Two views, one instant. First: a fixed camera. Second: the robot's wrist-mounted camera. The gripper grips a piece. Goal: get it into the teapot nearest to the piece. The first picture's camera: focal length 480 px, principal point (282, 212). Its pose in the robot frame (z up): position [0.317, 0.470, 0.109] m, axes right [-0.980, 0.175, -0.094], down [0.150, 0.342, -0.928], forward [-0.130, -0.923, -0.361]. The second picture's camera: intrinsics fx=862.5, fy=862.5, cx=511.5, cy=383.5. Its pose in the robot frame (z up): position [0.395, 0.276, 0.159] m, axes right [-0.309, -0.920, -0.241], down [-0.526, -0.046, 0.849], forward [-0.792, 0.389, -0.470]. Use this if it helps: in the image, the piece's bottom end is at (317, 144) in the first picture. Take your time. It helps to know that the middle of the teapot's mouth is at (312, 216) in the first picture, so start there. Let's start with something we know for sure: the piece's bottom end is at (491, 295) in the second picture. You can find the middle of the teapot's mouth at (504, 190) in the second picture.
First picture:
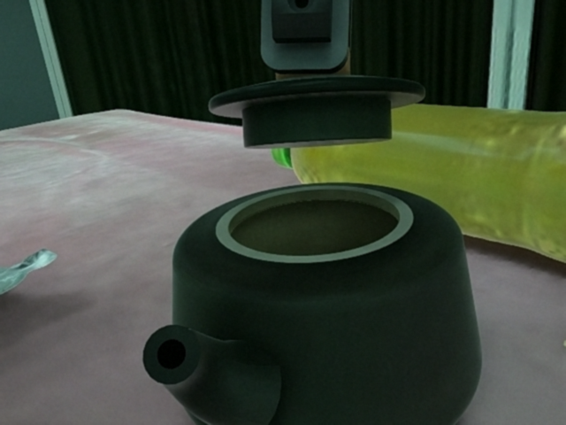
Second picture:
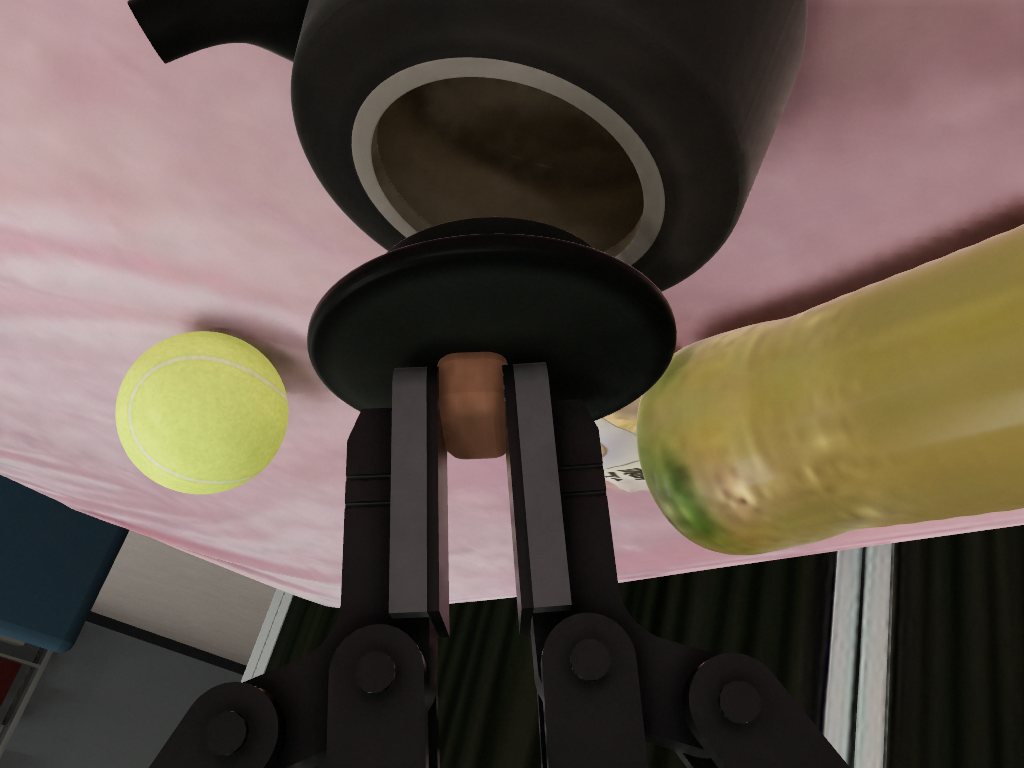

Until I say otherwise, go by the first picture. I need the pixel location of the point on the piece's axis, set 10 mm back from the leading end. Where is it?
(315, 108)

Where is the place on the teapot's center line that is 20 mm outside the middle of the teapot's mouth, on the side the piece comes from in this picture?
(307, 151)

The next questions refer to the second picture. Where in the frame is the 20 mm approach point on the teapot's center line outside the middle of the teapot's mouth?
(476, 277)

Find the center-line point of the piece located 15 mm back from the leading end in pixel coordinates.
(493, 370)

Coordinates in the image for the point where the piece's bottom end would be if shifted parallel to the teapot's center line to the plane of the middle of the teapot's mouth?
(520, 203)

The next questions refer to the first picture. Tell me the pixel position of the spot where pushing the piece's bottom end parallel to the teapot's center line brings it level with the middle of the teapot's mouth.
(321, 212)

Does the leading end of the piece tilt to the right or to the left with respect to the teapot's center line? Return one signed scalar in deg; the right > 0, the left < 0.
-1.5

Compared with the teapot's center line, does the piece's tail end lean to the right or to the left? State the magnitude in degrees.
1.5° right

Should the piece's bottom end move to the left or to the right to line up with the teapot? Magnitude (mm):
3 mm left

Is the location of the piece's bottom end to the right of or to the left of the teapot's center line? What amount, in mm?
3 mm right

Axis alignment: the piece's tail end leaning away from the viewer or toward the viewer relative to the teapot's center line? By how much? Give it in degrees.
15.7° away

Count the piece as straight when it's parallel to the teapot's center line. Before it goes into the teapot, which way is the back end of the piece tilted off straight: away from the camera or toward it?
The back end is tilted 15.7° away from the camera.

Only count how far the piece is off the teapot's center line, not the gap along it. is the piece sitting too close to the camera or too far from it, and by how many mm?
too far from the camera, 3 mm

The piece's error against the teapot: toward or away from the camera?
Away
